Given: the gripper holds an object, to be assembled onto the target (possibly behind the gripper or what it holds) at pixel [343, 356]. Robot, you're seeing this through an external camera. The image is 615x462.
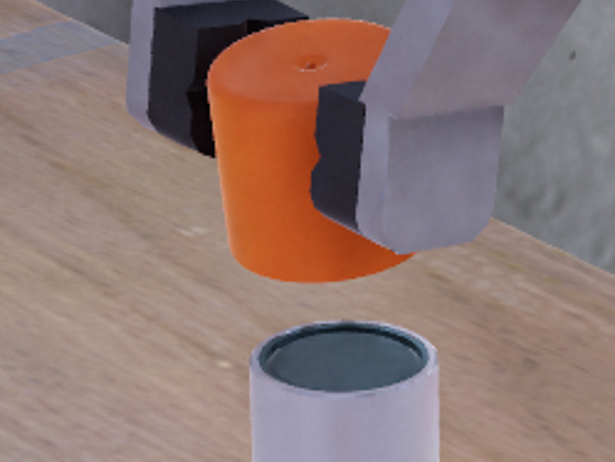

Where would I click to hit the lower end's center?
(332, 233)
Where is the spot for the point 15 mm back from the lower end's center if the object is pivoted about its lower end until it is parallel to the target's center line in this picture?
(330, 123)
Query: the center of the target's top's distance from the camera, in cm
54.3 cm
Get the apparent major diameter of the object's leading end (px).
208 px
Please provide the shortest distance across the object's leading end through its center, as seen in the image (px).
95 px
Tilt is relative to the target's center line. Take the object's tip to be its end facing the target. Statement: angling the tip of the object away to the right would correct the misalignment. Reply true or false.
false
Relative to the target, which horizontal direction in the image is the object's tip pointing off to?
Right
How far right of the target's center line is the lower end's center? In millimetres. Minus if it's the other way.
-1.1
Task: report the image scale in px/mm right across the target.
7.7
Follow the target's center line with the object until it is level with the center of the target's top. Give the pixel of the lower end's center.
(334, 351)
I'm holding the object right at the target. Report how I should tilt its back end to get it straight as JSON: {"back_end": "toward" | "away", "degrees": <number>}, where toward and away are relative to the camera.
{"back_end": "away", "degrees": 5}
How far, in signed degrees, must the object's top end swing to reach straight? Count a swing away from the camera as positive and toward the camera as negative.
+5°
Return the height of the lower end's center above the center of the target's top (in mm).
16.5 mm
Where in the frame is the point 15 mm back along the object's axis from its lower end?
(319, 128)
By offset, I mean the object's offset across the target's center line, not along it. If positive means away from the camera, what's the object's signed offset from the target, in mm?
+1.6 mm
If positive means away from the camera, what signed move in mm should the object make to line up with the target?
-1.6 mm
